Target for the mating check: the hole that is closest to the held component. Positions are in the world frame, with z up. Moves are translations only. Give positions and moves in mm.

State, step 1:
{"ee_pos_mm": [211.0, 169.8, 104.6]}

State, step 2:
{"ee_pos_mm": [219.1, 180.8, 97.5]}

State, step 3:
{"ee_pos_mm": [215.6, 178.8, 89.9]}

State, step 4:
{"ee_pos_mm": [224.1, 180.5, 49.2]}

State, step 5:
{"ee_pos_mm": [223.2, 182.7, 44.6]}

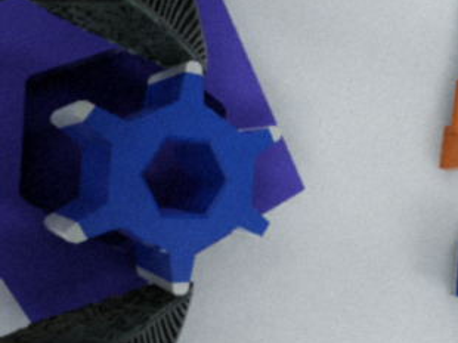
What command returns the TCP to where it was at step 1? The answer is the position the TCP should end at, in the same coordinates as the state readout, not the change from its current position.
[211.0, 169.8, 104.6]
